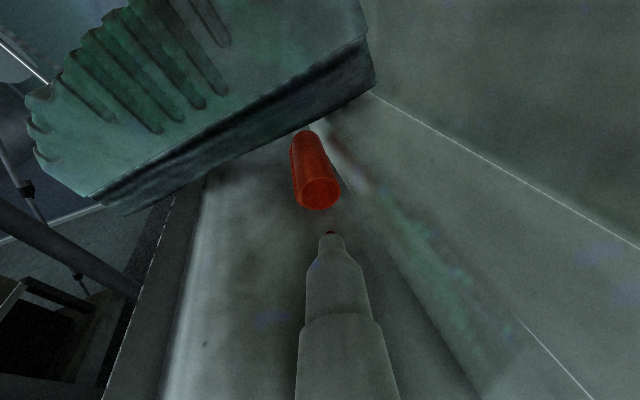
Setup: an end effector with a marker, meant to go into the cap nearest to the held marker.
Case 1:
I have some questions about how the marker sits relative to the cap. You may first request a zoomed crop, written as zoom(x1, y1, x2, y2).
zoom(240, 150, 440, 350)
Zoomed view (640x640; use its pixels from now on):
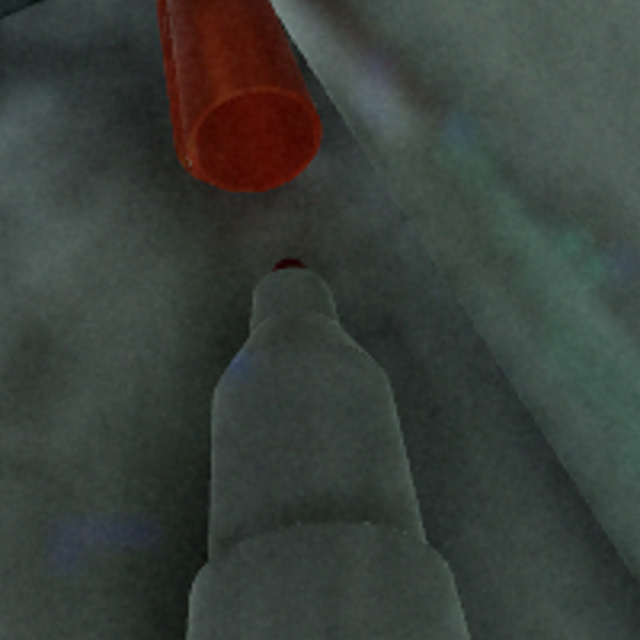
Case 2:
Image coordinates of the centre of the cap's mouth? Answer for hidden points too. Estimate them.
(255, 142)
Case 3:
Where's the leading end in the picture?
(288, 265)
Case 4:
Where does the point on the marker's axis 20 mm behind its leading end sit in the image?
(306, 448)
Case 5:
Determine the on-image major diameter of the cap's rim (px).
121
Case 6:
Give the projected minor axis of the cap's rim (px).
93
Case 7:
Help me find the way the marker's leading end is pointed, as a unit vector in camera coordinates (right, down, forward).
[-0.03, -0.54, 0.84]
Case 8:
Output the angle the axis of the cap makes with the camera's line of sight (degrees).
40
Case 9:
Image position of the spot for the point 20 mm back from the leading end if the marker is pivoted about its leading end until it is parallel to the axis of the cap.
(342, 464)
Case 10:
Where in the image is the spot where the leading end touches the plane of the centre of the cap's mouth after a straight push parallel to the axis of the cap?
(256, 144)
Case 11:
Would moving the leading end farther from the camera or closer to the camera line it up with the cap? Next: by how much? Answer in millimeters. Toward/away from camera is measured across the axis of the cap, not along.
0.4 mm closer
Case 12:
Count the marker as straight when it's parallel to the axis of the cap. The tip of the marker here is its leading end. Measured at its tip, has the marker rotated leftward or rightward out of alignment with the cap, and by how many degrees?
Rightward, 6°
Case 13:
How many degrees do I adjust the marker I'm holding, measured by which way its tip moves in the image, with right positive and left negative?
-6°
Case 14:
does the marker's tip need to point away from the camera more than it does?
no
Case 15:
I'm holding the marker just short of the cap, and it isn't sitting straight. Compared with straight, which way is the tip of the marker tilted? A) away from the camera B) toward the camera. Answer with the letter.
A
